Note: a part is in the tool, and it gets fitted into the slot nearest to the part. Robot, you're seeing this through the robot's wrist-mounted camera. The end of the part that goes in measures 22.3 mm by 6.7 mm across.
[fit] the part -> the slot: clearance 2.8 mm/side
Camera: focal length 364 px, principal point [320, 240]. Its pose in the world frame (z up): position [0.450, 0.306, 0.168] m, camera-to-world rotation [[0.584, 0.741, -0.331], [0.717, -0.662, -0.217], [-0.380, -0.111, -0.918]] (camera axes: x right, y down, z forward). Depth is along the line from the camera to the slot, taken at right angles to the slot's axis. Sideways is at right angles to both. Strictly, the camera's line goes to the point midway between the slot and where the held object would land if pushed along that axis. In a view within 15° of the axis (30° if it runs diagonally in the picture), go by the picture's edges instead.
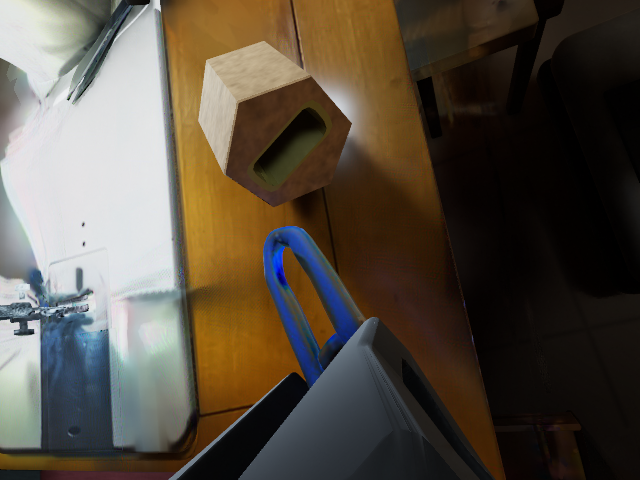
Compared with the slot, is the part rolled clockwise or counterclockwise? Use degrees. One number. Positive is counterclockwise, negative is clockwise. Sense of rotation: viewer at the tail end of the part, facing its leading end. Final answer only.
0.4
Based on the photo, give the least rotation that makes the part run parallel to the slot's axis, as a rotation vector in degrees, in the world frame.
[-2, -11, 6]
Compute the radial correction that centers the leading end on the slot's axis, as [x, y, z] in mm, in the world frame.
[-5.9, 23.8, 10.5]
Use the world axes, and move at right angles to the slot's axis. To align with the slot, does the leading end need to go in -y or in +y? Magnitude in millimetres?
+y, 23.8 mm
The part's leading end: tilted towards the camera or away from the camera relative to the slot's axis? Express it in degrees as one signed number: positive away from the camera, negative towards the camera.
-12.4
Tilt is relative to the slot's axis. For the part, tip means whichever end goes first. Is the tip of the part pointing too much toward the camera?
Yes
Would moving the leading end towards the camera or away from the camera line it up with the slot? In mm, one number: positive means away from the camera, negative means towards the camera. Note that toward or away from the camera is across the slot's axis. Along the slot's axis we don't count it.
-18.0
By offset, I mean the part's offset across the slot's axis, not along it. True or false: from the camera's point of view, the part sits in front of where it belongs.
False
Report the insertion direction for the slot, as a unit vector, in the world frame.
[-0.91, -0.05, -0.41]
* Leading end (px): [275, 233]
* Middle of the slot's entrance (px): [290, 148]
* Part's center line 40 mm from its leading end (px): [328, 336]
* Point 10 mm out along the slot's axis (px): [302, 162]
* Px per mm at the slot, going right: 3.1
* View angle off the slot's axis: 32.5°
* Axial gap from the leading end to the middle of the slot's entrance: 10.1 mm
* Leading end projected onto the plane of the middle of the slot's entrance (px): [266, 216]
